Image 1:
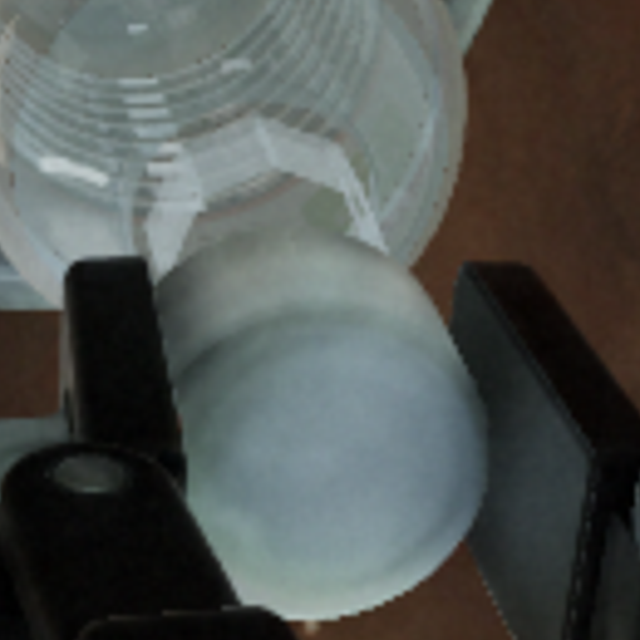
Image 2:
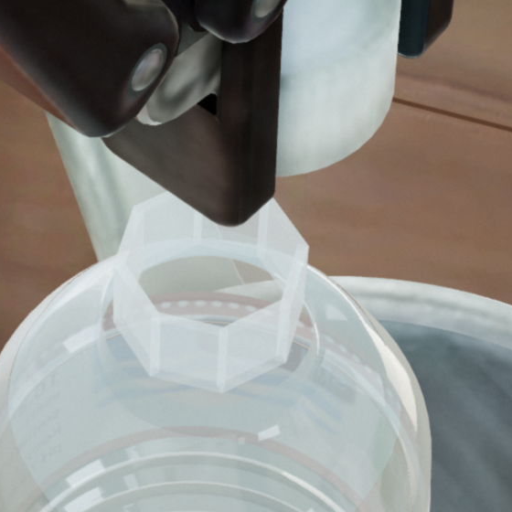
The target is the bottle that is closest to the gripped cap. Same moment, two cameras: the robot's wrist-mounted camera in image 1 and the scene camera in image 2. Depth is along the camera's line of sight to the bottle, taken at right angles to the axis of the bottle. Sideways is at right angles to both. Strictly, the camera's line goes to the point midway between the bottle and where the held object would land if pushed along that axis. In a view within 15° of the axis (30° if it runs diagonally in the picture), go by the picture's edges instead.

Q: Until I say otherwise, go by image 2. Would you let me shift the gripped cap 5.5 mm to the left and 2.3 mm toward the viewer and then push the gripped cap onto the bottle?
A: Yes. It's already straight, so go ahead.
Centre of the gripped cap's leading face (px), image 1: (280, 380)
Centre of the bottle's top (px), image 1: (274, 265)
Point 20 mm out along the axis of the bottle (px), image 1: (307, 346)
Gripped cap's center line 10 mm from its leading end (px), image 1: (299, 433)
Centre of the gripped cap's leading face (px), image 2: (266, 76)
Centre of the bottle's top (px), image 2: (211, 255)
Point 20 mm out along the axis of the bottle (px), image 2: (215, 159)
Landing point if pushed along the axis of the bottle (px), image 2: (255, 243)
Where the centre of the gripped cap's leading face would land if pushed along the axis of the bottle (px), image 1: (227, 238)

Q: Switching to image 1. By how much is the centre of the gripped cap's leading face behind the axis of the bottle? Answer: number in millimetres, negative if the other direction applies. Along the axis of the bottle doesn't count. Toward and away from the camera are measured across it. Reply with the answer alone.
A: -4.8

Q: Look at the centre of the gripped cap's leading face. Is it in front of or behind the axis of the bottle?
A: In front

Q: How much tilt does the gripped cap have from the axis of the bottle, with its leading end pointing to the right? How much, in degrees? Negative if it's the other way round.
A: 0

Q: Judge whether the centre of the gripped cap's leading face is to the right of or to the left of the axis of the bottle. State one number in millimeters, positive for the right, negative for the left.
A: -3.5

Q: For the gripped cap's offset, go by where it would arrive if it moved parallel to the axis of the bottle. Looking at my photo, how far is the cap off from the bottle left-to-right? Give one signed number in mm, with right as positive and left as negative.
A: -3.5 mm
